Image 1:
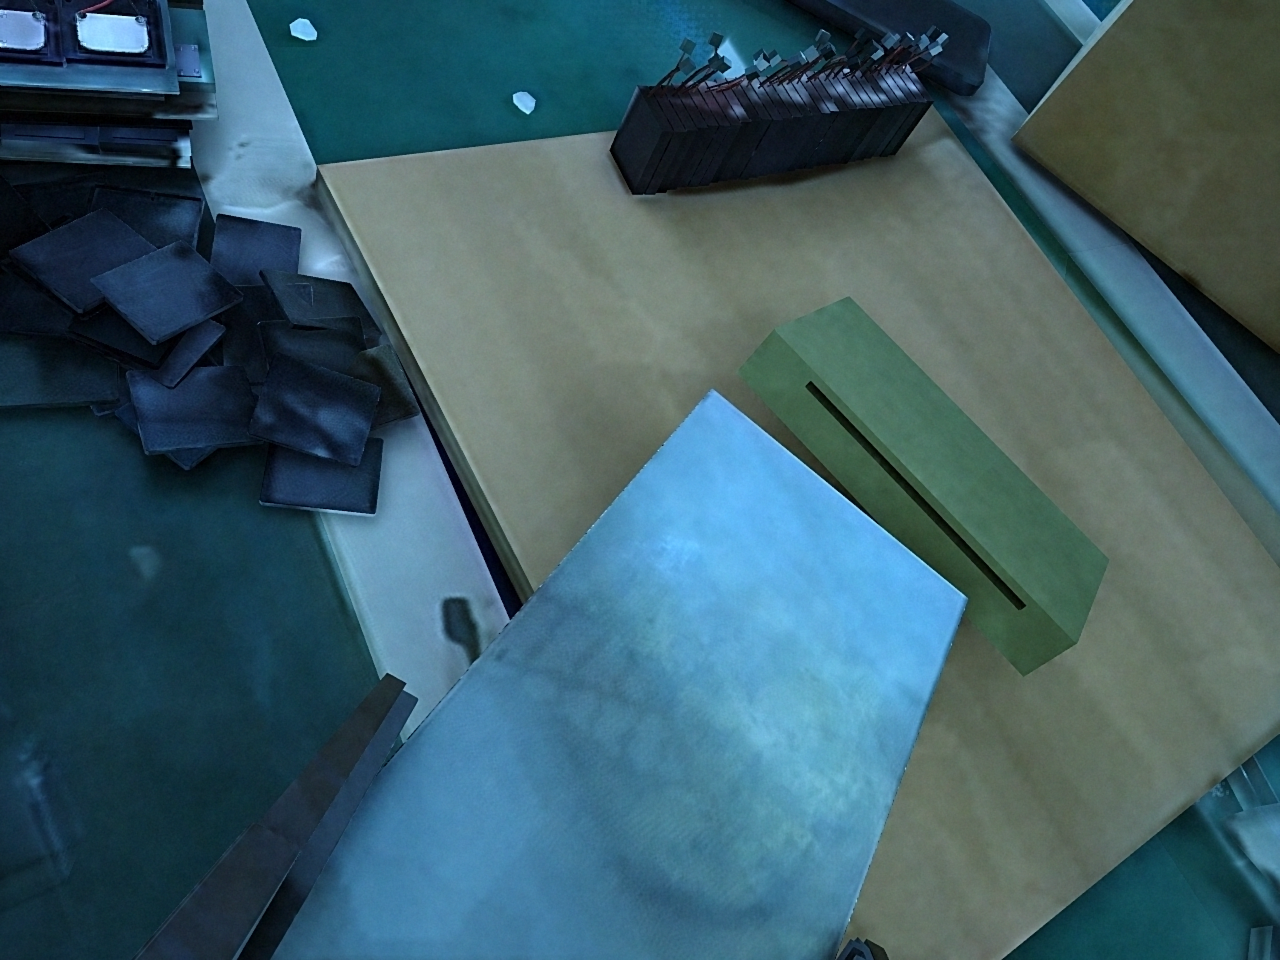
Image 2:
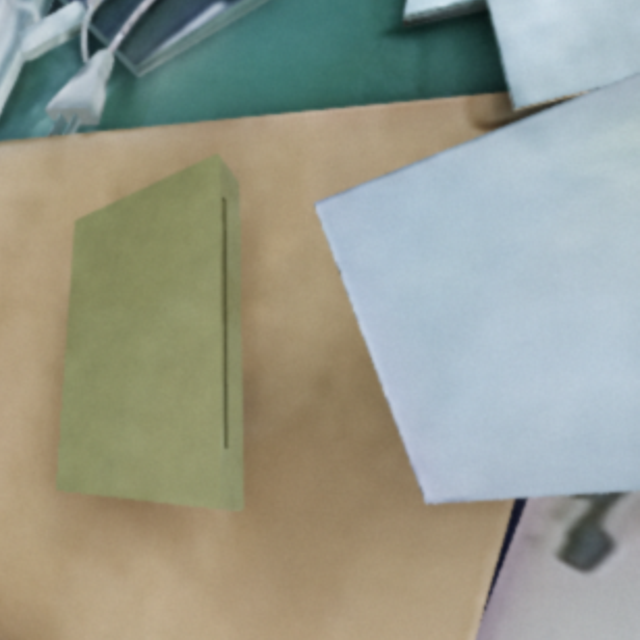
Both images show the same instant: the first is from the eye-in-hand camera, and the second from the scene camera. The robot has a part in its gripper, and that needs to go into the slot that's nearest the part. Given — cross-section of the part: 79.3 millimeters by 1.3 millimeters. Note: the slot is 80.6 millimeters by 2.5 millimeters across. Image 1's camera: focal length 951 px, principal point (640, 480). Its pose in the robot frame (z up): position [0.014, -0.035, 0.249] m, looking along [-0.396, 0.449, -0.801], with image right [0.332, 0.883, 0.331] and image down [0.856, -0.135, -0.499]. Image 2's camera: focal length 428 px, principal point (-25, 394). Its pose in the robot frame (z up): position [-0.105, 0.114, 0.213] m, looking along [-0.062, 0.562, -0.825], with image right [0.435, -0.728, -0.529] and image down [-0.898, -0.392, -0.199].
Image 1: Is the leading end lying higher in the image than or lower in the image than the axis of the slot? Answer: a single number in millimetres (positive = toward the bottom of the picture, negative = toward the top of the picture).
-8.4
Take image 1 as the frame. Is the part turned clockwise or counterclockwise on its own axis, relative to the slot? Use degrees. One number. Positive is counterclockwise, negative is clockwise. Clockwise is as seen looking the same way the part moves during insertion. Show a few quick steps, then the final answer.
Across its leading end, its midline runs from (711, 389) to (966, 599)
Matched to the slot, that would run from (713, 388) to (964, 600)
So it's rolled about 1° counterclockwise
So: 1
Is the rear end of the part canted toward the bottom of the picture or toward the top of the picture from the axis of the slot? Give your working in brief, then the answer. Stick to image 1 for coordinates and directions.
Leading end at (838, 494)
50 mm back along its center line: (758, 631)
If it were straight, that would be at (745, 574)
The difference has a component of 57.3 px toward the bottom of the picture
At about 4.39 px/mm, that's 57.3 / 4.39 = 13.1 mm
Its rear end leans asin(13.1 / 50) = 15° that way, so its leading end points toward the top of the picture
So: Down
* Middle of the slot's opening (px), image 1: (912, 493)
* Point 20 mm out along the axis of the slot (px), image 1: (887, 519)
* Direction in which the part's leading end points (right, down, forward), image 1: [0.47, -0.55, 0.69]
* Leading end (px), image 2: (363, 335)
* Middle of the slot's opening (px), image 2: (225, 316)
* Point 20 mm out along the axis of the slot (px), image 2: (306, 299)
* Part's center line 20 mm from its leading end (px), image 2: (484, 306)
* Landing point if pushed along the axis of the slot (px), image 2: (224, 354)
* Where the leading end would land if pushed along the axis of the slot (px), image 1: (881, 456)
